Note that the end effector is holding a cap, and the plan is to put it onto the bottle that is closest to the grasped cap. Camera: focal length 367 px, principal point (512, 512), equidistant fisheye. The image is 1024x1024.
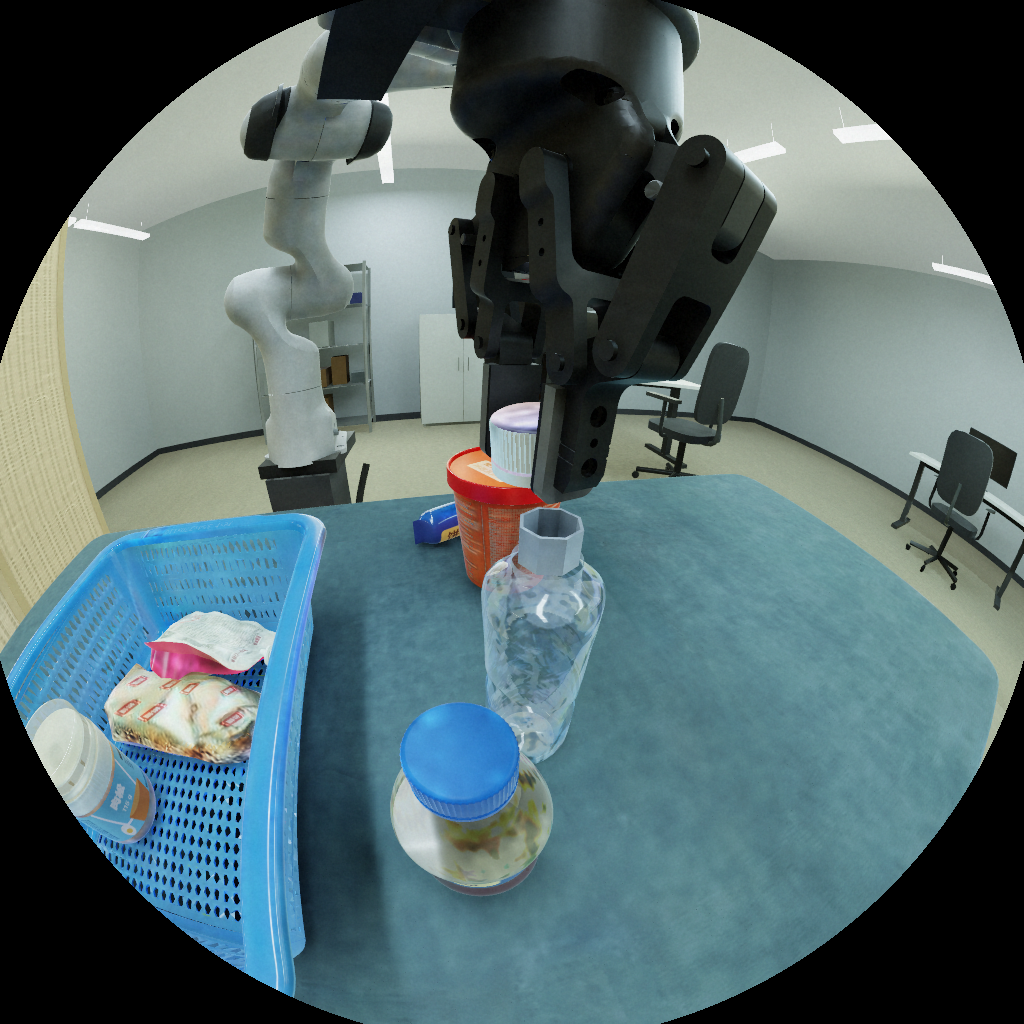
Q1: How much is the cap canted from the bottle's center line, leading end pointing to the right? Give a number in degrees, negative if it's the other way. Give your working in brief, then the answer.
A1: Leading end at (535, 465)
20 mm back along its center line: (534, 415)
If it were straight, that would be at (538, 413)
The difference has a component of 3.7 px to the left
At about 2.86 px/mm, that's 3.7 / 2.86 = 1.3 mm
Its upper end leans asin(1.3 / 20) = 4° that way, so its leading end points to the right
=> 4

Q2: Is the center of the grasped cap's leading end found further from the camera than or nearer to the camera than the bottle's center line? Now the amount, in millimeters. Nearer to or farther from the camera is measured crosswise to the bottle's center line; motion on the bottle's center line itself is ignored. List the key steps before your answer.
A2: Leading end at (535, 465), bottle at (551, 522)
Gap along the axis ≈ 23.1 mm
Pushed straight on, it lands at (531, 520)
Its miss has a component of 0.3 px further from the camera
Scale that way ≈ 1.22 px/mm
Offset = 0.3 / 1.22 = 0.2 mm
=> Further, 0.2 mm

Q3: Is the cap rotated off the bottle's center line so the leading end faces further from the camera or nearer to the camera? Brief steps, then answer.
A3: Leading end at (535, 465)
20 mm back along its center line: (534, 415)
If it were straight, that would be at (538, 413)
The difference has a component of 1.7 px nearer to the camera
At about 0.62 px/mm, that's 1.7 / 0.62 = 2.7 mm
Its upper end leans asin(2.7 / 20) = 8° that way, so its leading end points further from the camera
=> Further

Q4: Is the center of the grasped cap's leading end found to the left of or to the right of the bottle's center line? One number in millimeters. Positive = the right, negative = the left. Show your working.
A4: Leading end at (535, 465), bottle at (551, 522)
Gap along the axis ≈ 23.1 mm
Pushed straight on, it lands at (531, 520)
Its miss has a component of 19.7 px to the left
Scale that way ≈ 2.51 px/mm
Offset = 19.7 / 2.51 = 7.8 mm
=> -7.8

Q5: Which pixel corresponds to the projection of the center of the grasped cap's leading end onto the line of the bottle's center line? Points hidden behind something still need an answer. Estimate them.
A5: (556, 467)

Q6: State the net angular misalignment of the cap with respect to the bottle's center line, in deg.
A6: 9°
